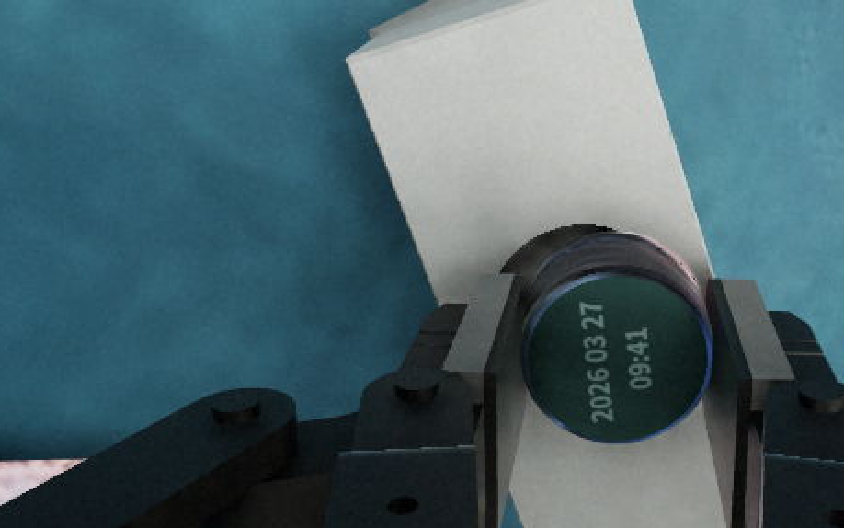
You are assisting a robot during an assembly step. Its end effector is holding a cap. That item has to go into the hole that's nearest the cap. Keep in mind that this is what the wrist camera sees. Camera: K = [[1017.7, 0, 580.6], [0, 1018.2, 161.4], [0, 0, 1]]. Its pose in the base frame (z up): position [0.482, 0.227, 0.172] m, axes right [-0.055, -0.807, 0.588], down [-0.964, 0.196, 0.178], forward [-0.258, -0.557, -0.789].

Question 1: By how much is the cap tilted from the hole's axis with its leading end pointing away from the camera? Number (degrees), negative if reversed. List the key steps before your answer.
Leading end at (614, 316)
10 mm back along its center line: (616, 343)
If it were straight, that would be at (616, 343)
The difference has a component of 0.4 px further from the camera
At about 6.19 px/mm, that's 0.4 / 6.19 = 0.1 mm
Its rear end leans asin(0.1 / 10) = 1° that way, so its leading end points nearer to the camera
Answer: -1

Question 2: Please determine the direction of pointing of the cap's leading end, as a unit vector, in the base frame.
[0.01, -0.59, -0.81]

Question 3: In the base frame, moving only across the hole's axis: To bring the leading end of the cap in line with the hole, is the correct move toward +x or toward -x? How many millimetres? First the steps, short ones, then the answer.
Move to the right ≈ -4.9 mm, along [-0.01, -0.81, 0.59]
Move further from the camera ≈ 0.0 mm, along [-1.00, 0.01, -0.01]
x: -4.9 × -0.01 + 0.0 × -1.0 = 0.0 mm
Answer: 0.0 mm

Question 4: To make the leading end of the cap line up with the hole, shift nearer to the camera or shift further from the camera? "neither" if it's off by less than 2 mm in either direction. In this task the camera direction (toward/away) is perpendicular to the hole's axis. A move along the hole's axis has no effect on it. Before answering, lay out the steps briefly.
Leading end at (614, 316), hole at (583, 314)
Gap along the axis ≈ 1.2 mm
Pushed straight in, it lands at (614, 312)
Its miss has a component of 0.0 px nearer to the camera
Scale that way ≈ 5.83 px/mm
Offset = 0.0 / 5.83 = 0.0 mm
Answer: neither
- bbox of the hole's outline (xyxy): [489, 224, 677, 399]
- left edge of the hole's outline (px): (489, 317)
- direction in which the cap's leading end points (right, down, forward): [0.00, -0.27, 0.96]
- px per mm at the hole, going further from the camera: 5.8
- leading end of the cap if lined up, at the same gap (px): (583, 317)
